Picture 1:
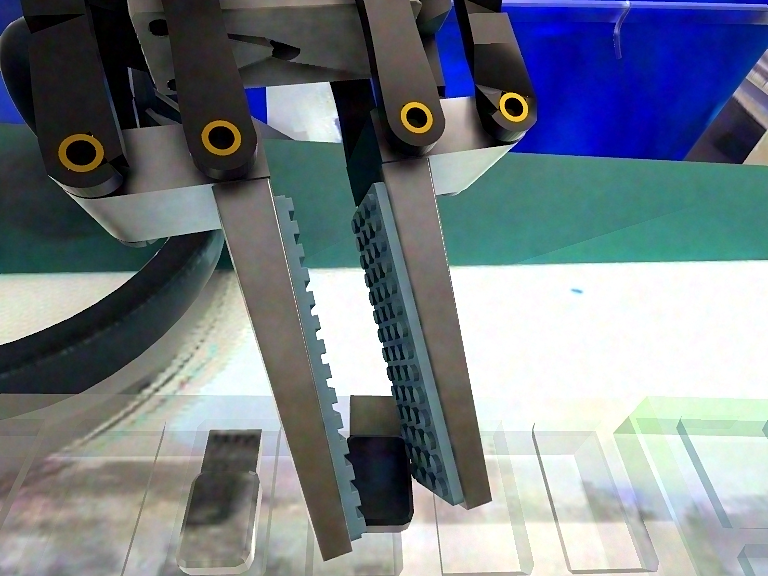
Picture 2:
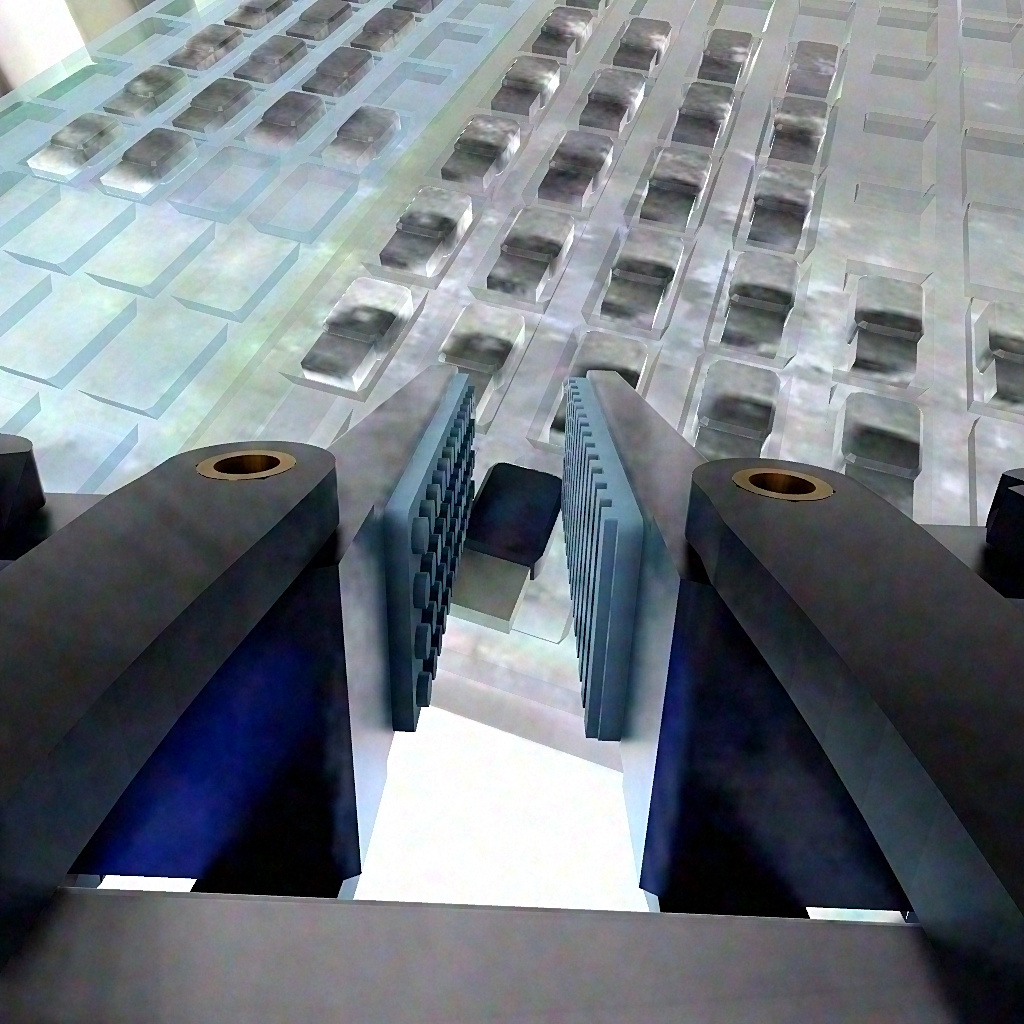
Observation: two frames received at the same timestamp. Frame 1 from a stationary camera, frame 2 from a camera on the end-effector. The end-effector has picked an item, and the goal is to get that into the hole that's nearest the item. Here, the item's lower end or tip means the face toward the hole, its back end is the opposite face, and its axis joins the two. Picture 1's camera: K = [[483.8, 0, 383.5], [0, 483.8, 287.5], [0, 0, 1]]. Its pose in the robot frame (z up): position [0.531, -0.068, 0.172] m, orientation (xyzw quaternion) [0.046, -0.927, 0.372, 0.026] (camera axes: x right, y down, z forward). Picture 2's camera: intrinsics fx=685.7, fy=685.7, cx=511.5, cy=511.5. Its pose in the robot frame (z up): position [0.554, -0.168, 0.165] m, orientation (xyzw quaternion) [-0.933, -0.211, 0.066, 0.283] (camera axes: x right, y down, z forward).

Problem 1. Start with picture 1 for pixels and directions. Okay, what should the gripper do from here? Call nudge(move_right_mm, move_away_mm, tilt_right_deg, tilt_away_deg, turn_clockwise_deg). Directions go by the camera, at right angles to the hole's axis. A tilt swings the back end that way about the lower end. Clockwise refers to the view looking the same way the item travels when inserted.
nudge(-3.7, -5.9, -1, 2, 0)

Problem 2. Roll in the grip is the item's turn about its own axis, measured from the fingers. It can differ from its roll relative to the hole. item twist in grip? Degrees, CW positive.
+17°

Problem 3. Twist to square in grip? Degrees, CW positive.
-17°

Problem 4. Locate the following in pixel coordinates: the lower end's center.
[374, 465]

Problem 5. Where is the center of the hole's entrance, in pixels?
[354, 491]

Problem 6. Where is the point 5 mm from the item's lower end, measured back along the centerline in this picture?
[376, 456]

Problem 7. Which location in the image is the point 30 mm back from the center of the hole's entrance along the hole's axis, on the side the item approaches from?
[361, 425]

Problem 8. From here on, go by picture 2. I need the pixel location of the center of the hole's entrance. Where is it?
[539, 540]

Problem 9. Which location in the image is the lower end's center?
[504, 554]

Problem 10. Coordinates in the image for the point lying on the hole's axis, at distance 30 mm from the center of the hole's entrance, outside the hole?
[546, 426]

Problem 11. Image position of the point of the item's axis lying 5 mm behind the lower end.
[504, 537]

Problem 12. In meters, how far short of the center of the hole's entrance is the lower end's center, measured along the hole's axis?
0.0012 m

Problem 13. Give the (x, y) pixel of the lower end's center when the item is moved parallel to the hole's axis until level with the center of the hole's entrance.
[504, 557]

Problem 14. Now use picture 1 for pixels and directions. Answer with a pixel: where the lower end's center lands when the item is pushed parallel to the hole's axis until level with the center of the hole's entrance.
[374, 467]

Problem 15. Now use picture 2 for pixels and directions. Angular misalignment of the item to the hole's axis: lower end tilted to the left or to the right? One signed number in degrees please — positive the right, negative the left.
0
